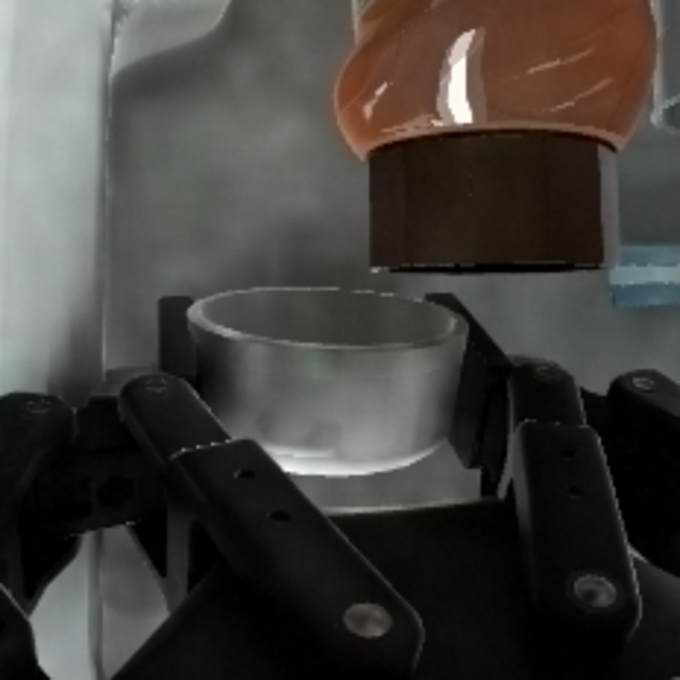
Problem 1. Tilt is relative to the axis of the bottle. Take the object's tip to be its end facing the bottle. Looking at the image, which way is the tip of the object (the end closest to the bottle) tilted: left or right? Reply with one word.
right

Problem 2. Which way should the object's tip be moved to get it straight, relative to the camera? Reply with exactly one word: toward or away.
away

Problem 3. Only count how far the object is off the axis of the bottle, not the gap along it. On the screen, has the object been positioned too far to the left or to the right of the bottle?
It has been positioned too far to the left.
